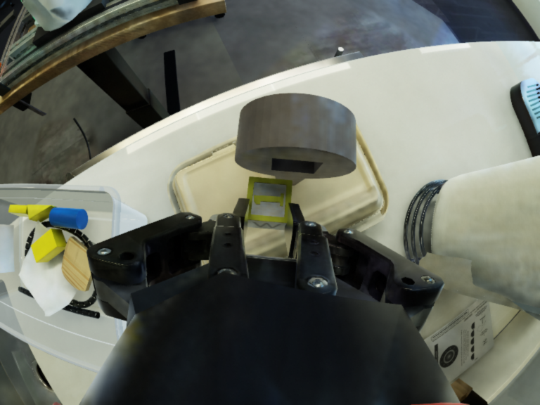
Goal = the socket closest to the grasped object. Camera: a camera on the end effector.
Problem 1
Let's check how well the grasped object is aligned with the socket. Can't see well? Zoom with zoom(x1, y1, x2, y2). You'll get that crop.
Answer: zoom(200, 90, 340, 230)
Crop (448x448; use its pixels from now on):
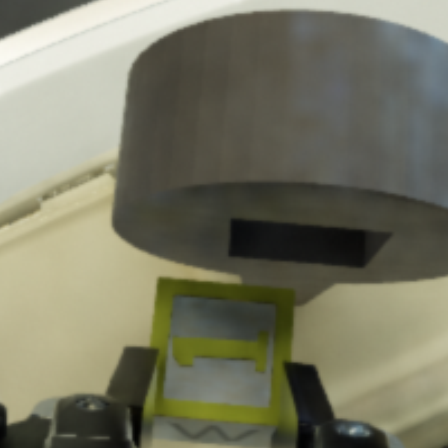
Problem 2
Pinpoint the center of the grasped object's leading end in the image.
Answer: (224, 306)
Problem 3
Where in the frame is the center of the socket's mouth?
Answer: (304, 245)
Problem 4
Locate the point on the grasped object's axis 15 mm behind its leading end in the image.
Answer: (218, 370)
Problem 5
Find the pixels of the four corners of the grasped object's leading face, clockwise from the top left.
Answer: (157, 276), (295, 289), (280, 332), (163, 321)
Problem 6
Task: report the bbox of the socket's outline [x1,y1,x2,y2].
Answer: [228, 218, 394, 268]
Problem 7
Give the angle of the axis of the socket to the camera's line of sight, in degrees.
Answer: 76.3°
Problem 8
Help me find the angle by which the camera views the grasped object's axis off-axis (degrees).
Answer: 71.2°
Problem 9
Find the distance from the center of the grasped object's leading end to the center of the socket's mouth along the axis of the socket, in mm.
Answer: 11.8 mm
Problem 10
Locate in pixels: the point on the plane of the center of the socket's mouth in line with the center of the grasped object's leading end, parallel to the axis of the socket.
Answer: (228, 255)
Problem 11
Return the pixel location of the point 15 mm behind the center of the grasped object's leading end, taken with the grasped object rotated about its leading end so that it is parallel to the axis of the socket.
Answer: (218, 372)
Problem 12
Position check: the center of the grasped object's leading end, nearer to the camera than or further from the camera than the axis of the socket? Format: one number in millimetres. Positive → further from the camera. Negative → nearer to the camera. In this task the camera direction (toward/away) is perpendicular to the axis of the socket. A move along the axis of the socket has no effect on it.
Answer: 14.7
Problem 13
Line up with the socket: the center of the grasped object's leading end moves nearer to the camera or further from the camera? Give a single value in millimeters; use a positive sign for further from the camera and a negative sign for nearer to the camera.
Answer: -14.7
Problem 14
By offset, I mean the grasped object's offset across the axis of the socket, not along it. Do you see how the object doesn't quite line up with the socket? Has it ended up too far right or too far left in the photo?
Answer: It's ended up too far left.
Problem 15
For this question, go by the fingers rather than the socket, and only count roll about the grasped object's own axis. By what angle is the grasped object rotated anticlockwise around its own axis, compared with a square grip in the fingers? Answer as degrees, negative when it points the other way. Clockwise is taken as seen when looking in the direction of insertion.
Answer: 1.9
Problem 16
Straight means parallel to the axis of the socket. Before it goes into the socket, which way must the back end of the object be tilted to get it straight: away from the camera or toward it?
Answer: The back end must be tilted 9.8° away from the camera.
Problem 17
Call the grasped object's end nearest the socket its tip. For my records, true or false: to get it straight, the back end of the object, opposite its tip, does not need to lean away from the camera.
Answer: False
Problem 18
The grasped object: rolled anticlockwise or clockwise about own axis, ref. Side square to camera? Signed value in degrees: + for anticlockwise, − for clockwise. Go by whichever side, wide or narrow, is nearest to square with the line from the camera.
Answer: -0.4
